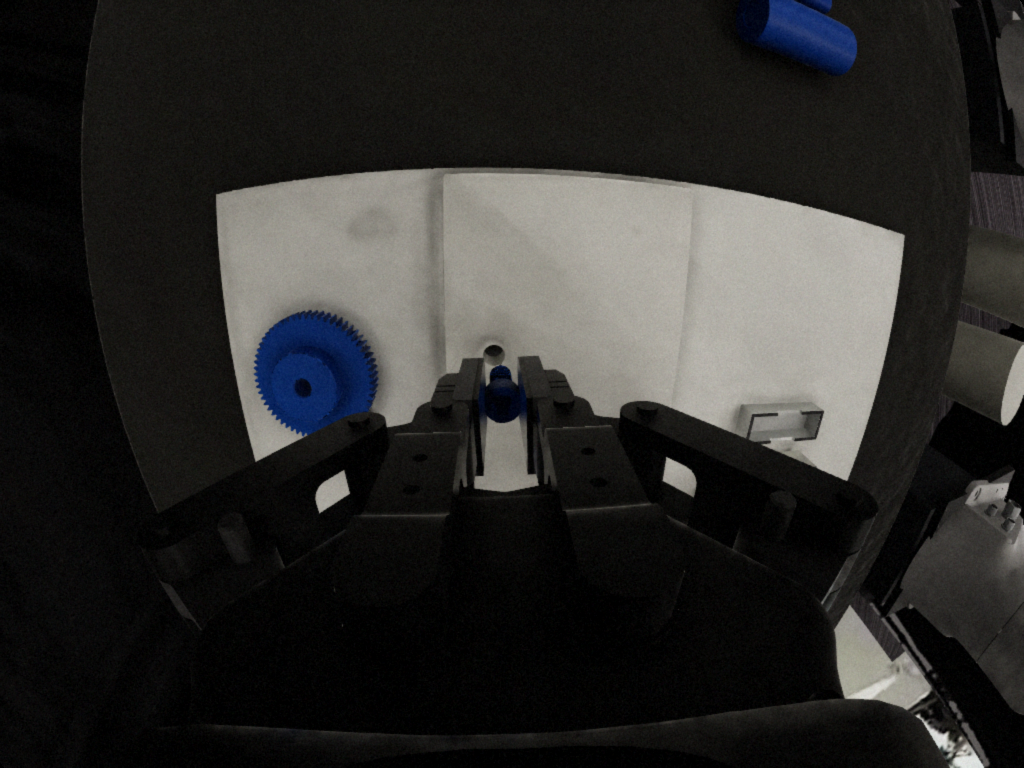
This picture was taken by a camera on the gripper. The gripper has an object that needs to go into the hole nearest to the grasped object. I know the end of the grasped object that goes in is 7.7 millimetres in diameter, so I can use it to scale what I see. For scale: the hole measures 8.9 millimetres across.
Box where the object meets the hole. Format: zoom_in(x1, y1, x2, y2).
zoom_in(440, 320, 540, 420)
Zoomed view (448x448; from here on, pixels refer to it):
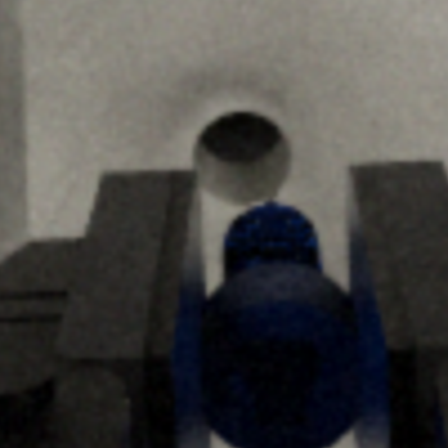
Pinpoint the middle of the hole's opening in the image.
(241, 159)
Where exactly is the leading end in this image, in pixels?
(270, 247)
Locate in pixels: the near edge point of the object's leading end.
(267, 201)
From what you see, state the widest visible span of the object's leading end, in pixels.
98 px
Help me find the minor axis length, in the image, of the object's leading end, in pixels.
90 px
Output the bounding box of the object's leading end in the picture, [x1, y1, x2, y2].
[221, 201, 319, 293]
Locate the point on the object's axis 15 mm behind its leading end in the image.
(276, 319)
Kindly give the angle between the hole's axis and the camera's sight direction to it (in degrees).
17 deg
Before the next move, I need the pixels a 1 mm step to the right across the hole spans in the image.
10.6
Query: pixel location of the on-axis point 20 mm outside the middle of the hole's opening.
(245, 230)
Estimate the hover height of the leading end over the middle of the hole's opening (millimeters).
27.5 mm
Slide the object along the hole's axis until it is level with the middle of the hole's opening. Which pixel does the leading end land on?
(261, 147)
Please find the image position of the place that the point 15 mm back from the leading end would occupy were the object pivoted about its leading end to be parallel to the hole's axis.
(277, 317)
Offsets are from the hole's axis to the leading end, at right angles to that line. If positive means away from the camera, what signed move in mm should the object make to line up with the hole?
+1.1 mm
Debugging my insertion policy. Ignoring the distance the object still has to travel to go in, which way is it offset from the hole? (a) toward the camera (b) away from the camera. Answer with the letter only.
a
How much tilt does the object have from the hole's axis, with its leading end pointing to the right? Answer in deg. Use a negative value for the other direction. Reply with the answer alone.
0
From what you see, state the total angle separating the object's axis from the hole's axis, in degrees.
1 deg
